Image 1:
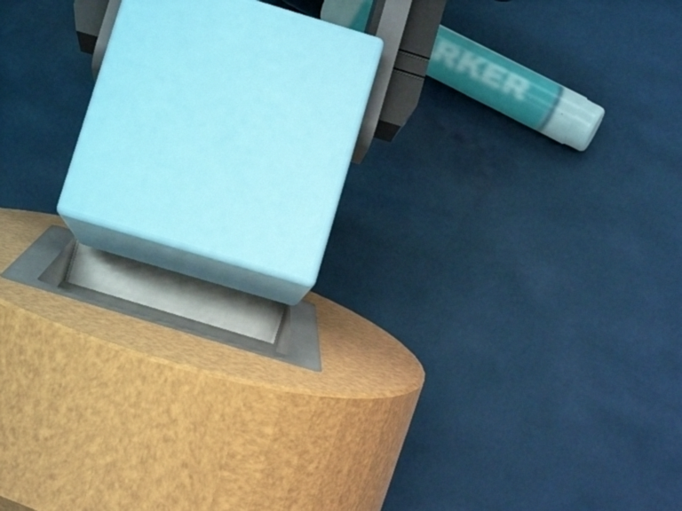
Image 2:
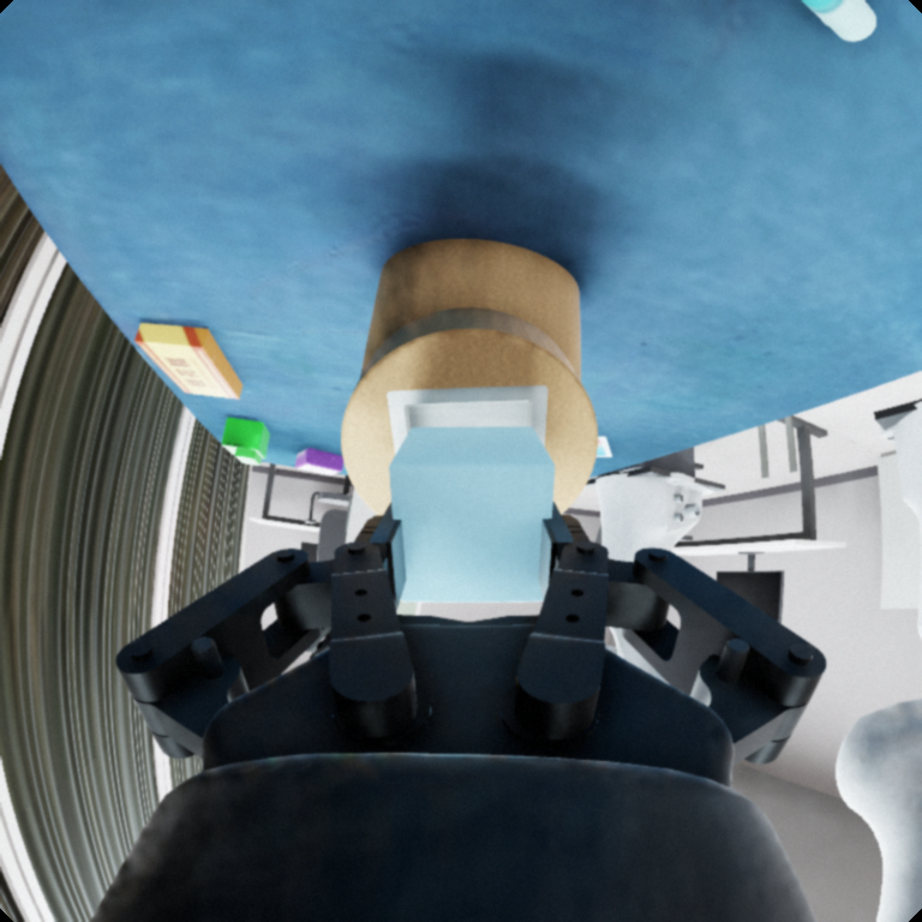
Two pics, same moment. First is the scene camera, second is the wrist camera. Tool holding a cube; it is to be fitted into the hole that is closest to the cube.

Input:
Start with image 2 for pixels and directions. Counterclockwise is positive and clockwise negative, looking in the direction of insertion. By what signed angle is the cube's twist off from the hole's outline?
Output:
-2°
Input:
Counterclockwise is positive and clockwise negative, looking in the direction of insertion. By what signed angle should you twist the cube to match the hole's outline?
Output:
+2°
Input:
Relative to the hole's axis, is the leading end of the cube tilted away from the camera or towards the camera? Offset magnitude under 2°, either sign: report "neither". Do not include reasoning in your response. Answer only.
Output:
away
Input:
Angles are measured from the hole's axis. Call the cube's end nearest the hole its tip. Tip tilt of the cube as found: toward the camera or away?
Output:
As found, the tip is tilted 17° away from the camera.
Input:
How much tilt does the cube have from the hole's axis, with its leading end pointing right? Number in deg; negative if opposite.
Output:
1
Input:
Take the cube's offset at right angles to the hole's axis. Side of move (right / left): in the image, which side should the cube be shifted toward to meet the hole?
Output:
Left
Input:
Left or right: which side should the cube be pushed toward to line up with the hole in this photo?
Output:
left
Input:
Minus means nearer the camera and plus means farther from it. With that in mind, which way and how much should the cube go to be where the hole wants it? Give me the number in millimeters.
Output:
-8.9 mm
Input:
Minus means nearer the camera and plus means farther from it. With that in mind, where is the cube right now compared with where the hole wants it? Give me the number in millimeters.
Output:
+8.9 mm
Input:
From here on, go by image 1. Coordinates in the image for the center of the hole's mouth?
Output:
[174, 291]
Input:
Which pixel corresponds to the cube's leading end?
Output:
[186, 264]
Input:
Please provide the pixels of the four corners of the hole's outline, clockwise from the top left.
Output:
[74, 236], [290, 301], [291, 356], [36, 279]
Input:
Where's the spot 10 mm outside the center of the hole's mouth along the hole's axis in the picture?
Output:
[188, 246]
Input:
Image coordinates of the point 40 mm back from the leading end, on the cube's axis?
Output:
[241, 79]
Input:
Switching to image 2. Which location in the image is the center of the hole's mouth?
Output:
[469, 456]
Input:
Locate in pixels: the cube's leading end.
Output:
[472, 484]
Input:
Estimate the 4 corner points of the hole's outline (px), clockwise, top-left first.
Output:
[403, 404], [532, 400], [527, 500], [416, 504]
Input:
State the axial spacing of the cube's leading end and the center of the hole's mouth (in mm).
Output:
8.1 mm
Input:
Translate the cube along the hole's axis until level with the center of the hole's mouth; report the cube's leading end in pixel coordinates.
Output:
[472, 473]
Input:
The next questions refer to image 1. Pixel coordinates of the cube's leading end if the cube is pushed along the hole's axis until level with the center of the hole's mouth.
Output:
[174, 301]
